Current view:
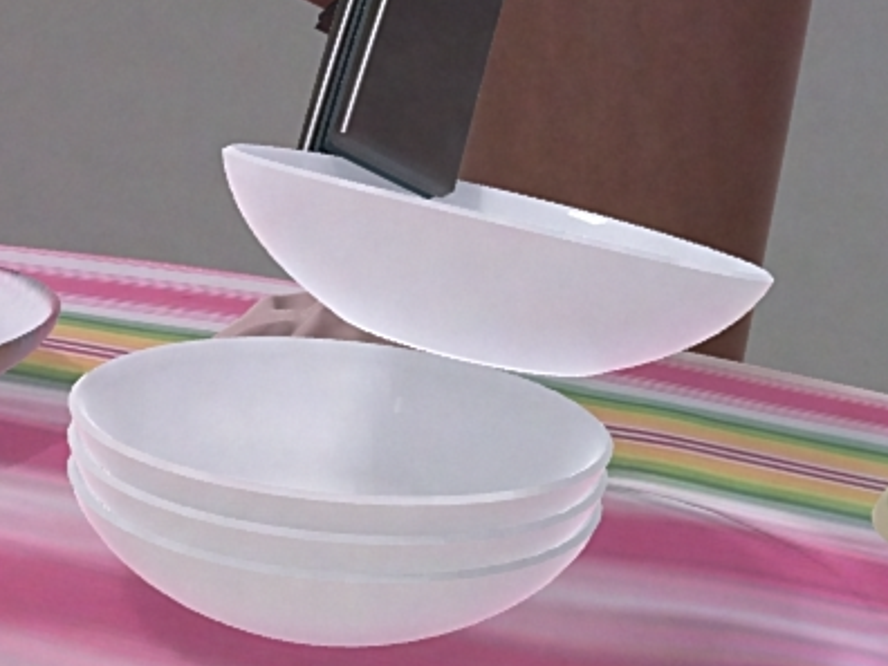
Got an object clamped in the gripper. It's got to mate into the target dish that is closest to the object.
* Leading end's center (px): (468, 334)
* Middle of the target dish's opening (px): (343, 401)
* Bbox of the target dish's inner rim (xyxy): [83, 340, 599, 496]
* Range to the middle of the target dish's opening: 15.9 cm
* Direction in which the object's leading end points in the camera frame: [-0.25, 0.91, 0.32]
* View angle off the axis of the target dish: 74°
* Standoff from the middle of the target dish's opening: 11.6 mm
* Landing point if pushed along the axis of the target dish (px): (458, 411)
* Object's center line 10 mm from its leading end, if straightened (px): (478, 265)

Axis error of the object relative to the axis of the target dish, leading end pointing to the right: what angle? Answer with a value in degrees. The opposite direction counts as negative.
-5

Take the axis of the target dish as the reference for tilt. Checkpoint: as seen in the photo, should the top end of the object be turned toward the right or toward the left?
left

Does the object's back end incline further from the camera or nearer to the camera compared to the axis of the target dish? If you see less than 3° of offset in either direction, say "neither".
neither

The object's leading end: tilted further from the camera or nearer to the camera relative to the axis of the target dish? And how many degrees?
2° nearer

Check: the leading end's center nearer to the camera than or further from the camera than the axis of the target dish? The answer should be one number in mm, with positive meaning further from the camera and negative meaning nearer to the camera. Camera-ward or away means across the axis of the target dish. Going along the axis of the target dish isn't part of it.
1.6

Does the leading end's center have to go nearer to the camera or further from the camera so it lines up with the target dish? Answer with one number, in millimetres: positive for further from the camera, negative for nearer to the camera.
-1.6
